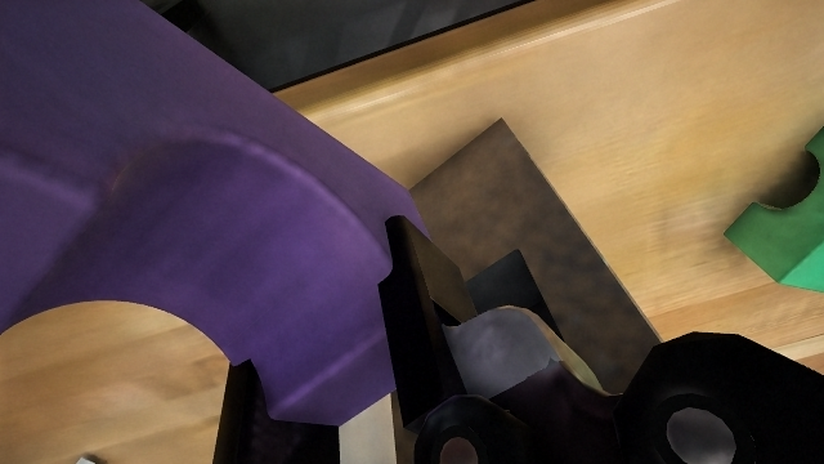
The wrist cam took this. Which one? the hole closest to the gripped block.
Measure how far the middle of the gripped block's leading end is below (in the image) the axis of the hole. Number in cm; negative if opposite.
+0.76
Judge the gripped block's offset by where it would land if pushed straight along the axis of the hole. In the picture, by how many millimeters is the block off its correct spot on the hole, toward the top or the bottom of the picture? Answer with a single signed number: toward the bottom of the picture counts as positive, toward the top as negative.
+7.6 mm
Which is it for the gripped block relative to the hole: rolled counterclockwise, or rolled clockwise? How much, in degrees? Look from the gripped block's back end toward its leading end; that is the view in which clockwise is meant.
1.8° counterclockwise
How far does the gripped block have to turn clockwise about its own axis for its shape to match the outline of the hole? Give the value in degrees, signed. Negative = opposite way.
+1.8
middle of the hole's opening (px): [479, 339]
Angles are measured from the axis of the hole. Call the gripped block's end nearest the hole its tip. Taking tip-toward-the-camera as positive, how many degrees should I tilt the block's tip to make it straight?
11.7 degrees
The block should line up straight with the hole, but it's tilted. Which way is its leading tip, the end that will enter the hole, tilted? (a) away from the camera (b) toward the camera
a
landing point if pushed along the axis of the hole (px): [463, 364]
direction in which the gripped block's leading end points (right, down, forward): [0.61, 0.36, 0.71]
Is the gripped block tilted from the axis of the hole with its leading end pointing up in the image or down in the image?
up
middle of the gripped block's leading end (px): [372, 303]
